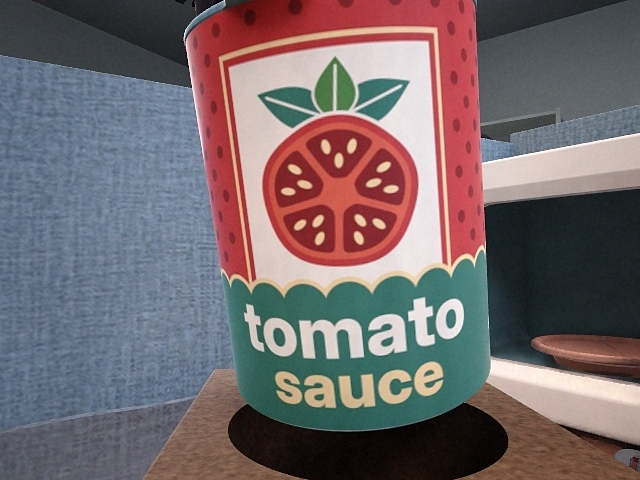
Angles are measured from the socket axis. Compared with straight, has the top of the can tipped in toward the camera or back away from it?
It has tipped 12.9 degrees in toward the camera.
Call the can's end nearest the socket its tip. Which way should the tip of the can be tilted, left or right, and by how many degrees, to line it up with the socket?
Left, 5.2 degrees
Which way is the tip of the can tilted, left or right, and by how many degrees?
Right, 5.2 degrees
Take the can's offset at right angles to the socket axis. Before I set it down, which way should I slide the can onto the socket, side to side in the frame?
Right
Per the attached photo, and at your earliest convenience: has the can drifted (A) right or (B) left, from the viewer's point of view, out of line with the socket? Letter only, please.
B
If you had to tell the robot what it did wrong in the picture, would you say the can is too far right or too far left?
I'd say it's too far left.
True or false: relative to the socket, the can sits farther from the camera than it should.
True
